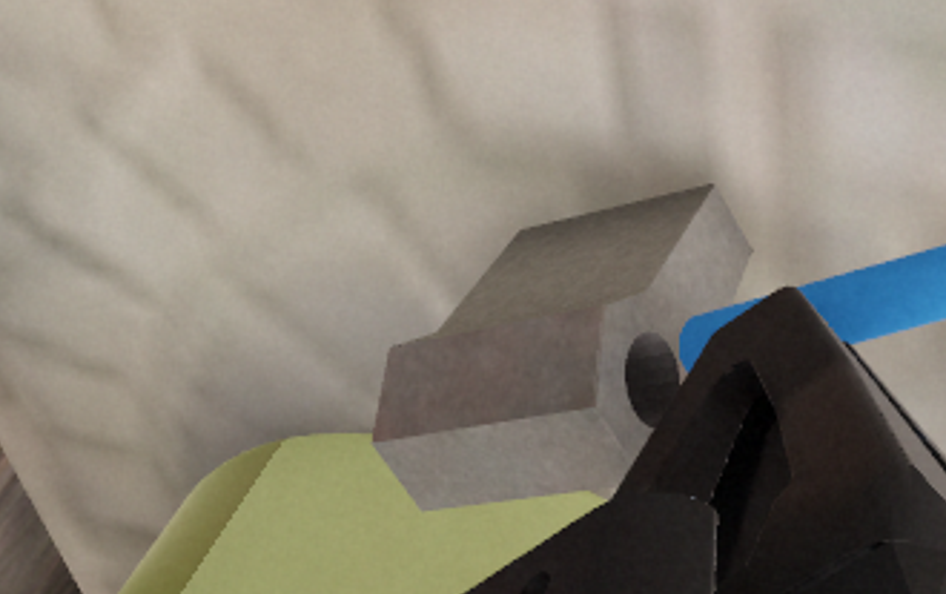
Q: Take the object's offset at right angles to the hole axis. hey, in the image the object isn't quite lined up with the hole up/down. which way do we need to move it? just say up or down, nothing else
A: down
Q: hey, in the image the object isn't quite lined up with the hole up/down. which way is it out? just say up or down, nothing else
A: up
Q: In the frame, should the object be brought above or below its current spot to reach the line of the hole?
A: Below
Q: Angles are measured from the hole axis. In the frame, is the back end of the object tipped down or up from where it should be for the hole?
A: up
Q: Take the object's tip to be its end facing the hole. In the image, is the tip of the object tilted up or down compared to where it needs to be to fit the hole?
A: down
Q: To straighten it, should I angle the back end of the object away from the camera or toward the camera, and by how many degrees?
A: Away from the camera, 9 degrees
